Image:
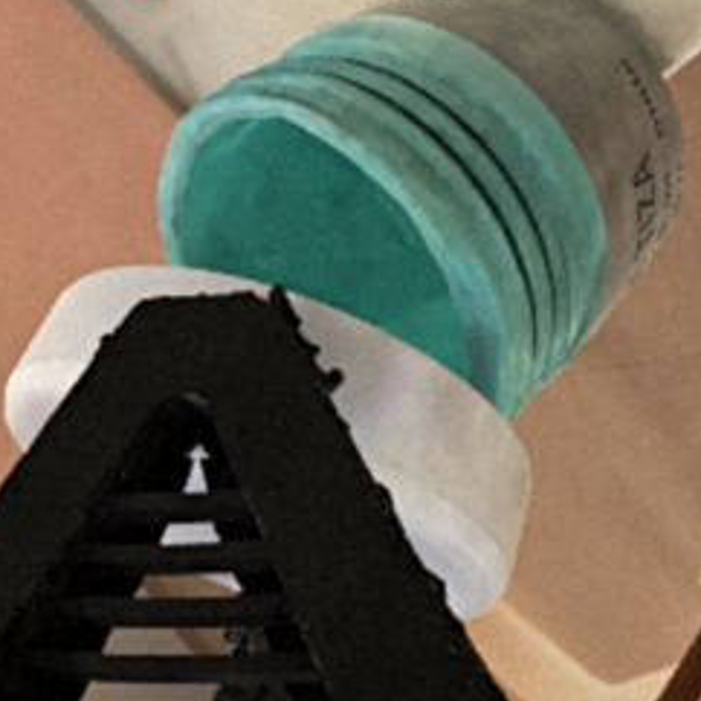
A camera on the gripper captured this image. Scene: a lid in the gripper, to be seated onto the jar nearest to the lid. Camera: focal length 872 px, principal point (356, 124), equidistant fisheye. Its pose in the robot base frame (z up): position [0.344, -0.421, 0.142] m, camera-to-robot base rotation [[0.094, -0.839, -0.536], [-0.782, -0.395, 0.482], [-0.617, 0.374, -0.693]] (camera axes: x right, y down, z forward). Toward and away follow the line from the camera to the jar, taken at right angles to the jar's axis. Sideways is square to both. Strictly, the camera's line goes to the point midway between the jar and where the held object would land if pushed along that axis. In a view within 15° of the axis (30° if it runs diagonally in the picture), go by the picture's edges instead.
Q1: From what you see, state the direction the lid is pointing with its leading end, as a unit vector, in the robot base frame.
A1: [0.21, 0.36, -0.91]

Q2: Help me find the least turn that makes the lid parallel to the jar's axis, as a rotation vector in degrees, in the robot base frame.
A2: [-21, 13, 0]

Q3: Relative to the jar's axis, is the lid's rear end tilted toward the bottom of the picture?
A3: Yes

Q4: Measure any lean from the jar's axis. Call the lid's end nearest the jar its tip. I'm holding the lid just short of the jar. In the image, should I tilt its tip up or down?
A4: Down

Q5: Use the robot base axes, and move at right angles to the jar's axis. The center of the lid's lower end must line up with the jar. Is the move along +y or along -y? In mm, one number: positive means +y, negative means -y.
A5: 10.5

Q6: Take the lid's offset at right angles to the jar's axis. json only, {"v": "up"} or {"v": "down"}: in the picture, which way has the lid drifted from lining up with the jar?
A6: {"v": "down"}

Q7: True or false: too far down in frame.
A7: True

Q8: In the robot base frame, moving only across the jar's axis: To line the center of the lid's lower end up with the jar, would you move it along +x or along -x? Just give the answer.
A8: +x
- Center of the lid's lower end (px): (281, 427)
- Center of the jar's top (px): (303, 304)
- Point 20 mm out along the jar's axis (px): (207, 376)
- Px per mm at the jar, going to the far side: 3.8
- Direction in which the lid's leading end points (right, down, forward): [0.30, -0.66, 0.69]
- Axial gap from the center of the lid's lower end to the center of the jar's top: 16.5 mm
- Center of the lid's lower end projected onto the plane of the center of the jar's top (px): (356, 363)
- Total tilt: 25°
